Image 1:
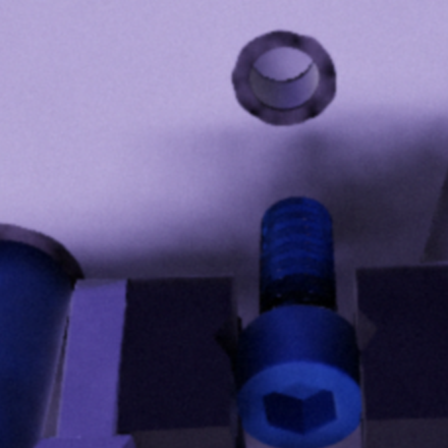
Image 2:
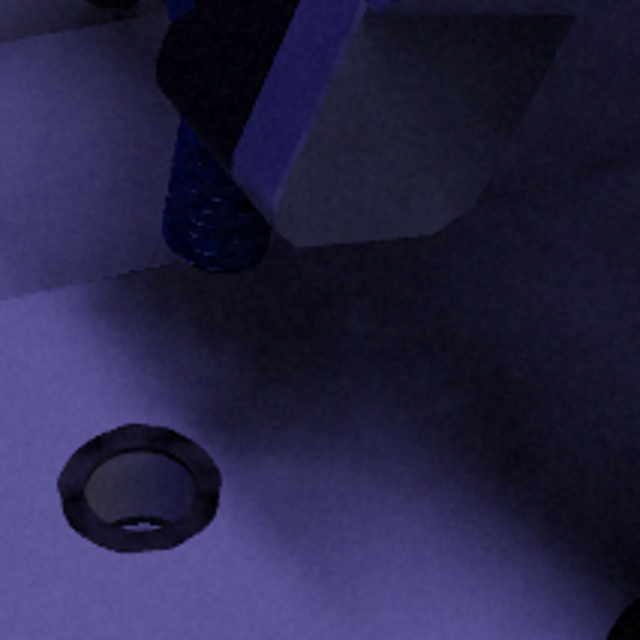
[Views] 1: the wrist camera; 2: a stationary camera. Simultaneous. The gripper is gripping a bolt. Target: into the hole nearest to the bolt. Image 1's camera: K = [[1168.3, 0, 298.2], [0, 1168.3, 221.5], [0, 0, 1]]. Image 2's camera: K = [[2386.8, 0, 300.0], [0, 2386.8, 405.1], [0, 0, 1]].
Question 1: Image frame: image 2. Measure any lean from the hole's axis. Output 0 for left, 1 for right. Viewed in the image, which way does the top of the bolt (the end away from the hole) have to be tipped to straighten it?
0
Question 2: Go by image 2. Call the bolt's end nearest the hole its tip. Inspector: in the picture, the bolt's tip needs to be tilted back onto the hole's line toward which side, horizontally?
Right
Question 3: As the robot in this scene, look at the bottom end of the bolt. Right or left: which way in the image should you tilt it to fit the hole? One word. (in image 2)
right
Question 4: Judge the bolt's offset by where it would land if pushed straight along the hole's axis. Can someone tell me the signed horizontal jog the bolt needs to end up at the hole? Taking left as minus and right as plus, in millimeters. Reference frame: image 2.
-5.8 mm
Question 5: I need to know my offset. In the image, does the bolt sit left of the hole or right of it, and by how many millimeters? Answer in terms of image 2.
Right of it, 5.8 mm
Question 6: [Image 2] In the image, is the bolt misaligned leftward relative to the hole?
No
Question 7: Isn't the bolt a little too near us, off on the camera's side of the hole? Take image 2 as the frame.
No
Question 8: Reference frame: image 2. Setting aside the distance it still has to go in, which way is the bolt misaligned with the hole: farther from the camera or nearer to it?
Farther
